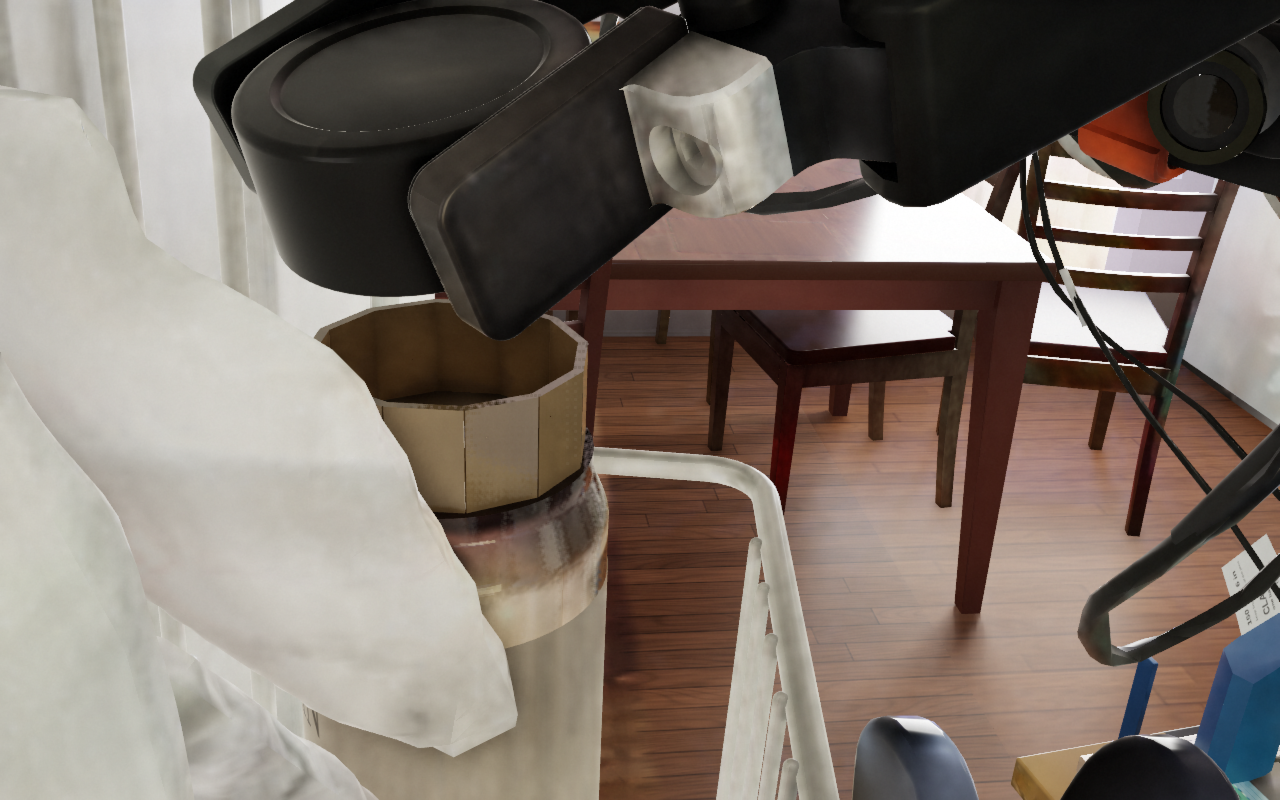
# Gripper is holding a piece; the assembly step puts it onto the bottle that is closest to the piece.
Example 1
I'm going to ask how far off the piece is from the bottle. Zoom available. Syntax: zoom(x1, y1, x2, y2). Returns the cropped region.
zoom(120, 80, 750, 710)
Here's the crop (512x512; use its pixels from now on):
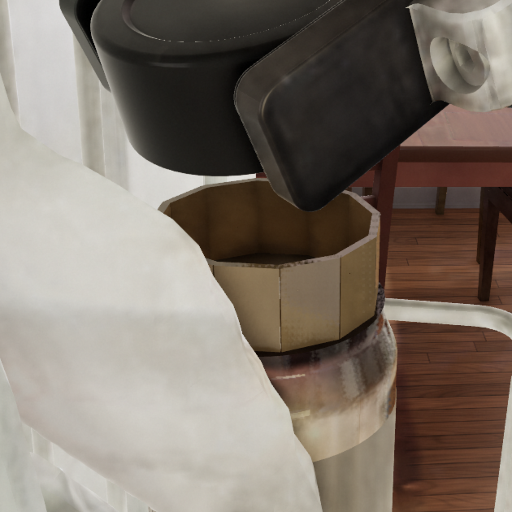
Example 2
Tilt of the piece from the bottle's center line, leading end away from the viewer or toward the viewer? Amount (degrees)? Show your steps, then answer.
If it were straight, the piece would be seen about 74° from end-on
It's seen about 62° from end-on
Its top leans 74 - 62 = 12° toward the viewer, so its leading end points away from the viewer
Answer: Away, 12°
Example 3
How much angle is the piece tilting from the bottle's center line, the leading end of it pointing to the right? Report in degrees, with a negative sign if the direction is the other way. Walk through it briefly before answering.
Leading end at (264, 97)
10 mm back along its center line: (249, 40)
If it were straight, that would be at (263, 34)
The difference has a component of 13.5 px to the left
At about 6.56 px/mm, that's 13.5 / 6.56 = 2.1 mm
Its top leans asin(2.1 / 10) = 12° that way, so its leading end points to the right
Answer: 12
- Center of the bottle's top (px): (267, 217)
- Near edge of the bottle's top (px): (267, 267)
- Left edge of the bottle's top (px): (148, 218)
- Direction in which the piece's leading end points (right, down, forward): [0.12, 0.77, 0.62]
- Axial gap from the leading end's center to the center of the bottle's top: 20.6 mm
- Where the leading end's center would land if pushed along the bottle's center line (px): (265, 216)
